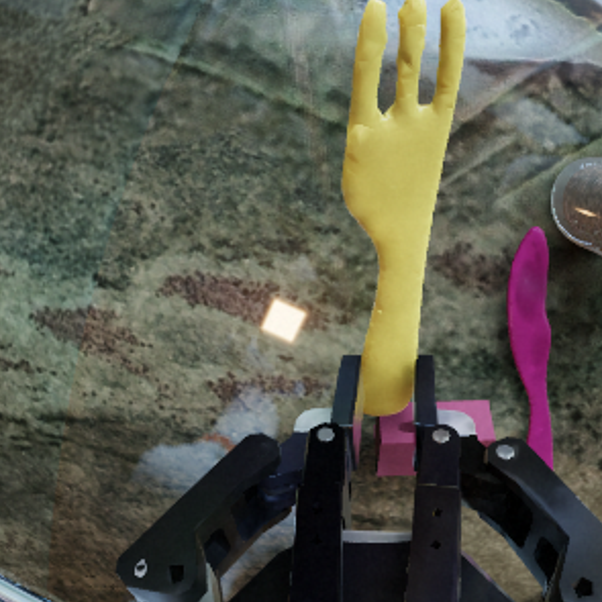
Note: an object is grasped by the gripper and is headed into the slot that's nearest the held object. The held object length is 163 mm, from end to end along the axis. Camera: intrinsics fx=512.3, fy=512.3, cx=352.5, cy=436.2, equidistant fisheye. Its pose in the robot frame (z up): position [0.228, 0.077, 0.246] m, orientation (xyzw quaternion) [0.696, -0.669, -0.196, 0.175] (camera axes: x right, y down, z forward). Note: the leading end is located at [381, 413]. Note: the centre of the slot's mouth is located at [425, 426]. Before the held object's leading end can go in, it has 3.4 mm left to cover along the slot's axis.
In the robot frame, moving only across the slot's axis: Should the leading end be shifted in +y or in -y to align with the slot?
-y

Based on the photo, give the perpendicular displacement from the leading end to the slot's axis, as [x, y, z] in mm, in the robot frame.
[-1.7, -19.0, 2.6]

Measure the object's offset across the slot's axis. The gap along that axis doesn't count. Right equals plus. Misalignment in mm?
-19.2 mm

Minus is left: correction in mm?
19.2 mm

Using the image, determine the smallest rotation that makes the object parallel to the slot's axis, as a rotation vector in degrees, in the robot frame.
[0, 2, -1]

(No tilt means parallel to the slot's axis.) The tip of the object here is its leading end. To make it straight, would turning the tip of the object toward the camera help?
Yes

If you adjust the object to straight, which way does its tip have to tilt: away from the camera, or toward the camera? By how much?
Toward the camera, 2 degrees

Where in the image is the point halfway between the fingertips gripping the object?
[386, 377]

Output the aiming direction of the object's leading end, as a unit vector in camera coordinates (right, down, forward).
[0.01, 0.42, 0.91]

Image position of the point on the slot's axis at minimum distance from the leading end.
[426, 422]

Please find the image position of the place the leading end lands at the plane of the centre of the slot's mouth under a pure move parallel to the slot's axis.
[381, 417]
